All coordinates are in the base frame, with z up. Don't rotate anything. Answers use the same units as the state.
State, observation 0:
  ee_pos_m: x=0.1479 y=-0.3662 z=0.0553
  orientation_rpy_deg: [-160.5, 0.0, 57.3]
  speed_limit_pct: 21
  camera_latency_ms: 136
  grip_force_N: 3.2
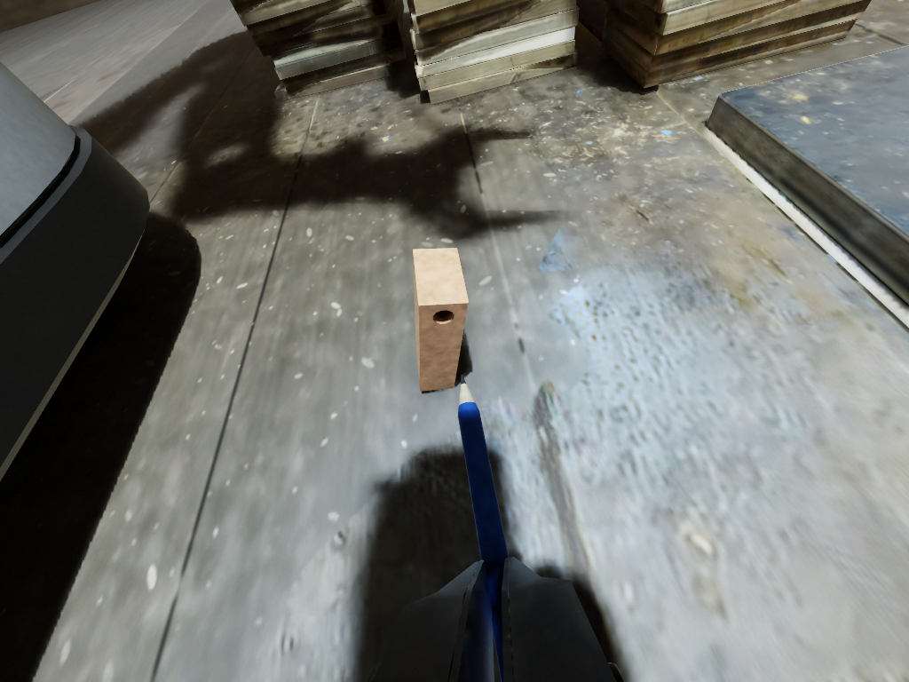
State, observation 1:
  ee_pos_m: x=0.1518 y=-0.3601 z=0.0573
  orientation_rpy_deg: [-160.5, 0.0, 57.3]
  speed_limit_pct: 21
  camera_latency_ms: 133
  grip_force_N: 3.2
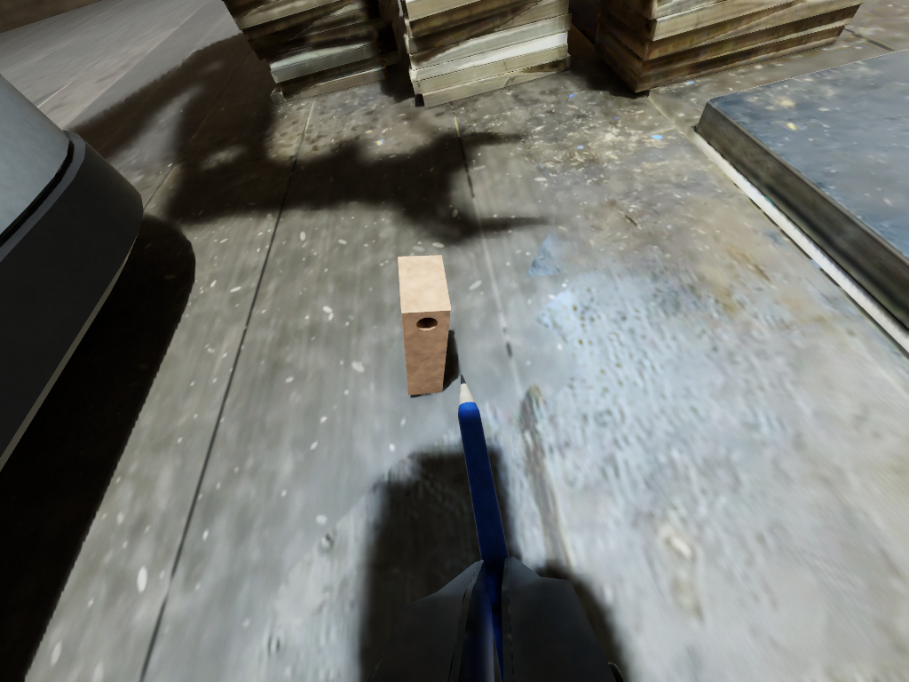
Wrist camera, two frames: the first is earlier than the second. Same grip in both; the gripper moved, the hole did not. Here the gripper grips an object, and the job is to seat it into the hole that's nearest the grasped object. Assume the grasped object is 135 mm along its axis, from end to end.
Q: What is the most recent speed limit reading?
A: 21%

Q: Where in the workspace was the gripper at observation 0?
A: x=0.1479 y=-0.3662 z=0.0553

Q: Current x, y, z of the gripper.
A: x=0.1518 y=-0.3601 z=0.0573

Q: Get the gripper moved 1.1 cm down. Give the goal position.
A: x=0.1518 y=-0.3601 z=0.0463
